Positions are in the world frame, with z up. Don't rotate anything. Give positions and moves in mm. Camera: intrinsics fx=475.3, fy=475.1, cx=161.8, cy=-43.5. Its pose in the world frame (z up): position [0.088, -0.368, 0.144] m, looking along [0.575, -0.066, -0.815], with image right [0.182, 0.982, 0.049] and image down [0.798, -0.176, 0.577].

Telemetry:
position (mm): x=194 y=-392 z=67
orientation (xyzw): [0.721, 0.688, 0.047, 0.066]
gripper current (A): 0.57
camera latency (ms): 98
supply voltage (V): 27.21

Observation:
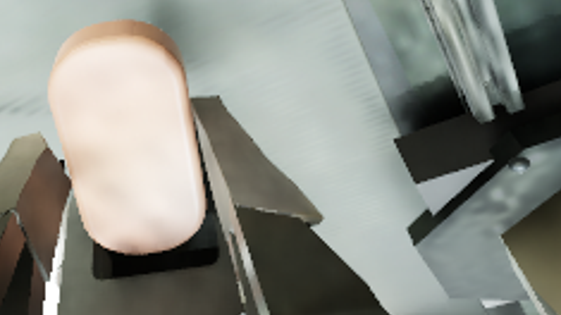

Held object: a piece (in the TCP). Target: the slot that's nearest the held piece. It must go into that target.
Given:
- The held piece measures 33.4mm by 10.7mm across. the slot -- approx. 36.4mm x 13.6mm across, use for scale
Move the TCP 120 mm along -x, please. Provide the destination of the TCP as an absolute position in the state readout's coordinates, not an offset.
x=74 y=-392 z=67
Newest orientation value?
[0.721, 0.688, 0.047, 0.066]
